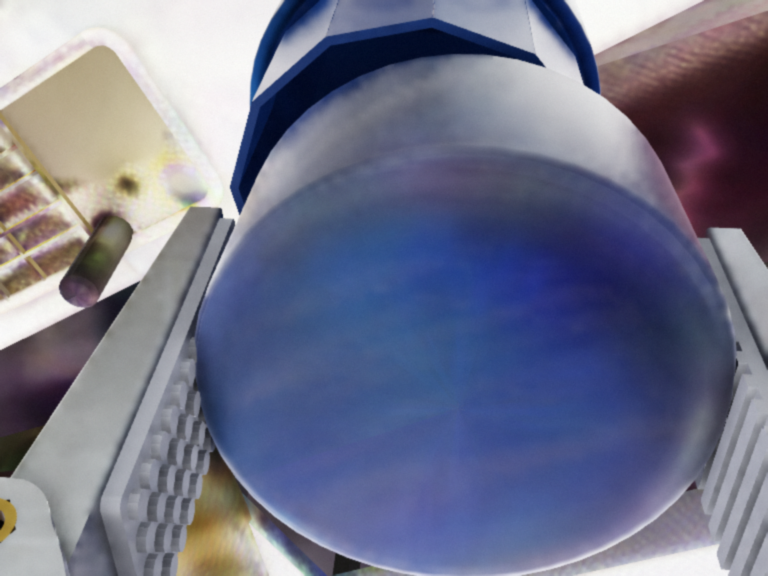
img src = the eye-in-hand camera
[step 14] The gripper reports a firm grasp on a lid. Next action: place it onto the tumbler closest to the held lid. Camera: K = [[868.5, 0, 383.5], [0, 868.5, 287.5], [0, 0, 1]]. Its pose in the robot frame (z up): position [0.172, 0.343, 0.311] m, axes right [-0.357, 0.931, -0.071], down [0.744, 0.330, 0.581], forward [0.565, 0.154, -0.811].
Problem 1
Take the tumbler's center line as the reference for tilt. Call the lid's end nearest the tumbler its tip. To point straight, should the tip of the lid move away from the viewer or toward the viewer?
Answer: toward
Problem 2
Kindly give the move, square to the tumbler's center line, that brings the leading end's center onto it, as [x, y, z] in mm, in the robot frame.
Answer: [-2.4, -8.4, 0.0]
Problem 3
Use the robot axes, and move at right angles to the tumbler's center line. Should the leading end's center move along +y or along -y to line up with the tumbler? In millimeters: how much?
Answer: 8.4 mm -y
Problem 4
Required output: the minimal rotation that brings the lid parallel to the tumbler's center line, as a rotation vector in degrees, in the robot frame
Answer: [-1, 3, 0]
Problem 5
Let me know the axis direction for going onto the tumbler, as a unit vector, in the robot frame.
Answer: [0.00, 0.00, -1.00]
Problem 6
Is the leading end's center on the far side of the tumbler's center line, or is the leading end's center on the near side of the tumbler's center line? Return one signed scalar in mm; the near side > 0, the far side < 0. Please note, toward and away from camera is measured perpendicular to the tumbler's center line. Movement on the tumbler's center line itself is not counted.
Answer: -5.2
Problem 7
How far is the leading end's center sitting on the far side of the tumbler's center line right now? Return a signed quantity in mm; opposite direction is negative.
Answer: 5.2
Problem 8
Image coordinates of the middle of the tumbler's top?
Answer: (415, 203)
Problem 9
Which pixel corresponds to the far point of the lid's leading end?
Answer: (448, 426)
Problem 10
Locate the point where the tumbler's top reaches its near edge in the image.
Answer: (420, 17)
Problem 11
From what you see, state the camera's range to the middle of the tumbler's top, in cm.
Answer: 13.9 cm
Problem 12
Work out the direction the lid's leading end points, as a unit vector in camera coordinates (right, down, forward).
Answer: [0.07, -0.54, 0.84]
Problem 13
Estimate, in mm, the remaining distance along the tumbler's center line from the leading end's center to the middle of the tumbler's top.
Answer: 9.2 mm
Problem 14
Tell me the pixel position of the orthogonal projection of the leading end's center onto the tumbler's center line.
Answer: (413, 233)
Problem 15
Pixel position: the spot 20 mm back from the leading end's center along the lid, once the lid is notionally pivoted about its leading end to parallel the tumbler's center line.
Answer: (457, 346)
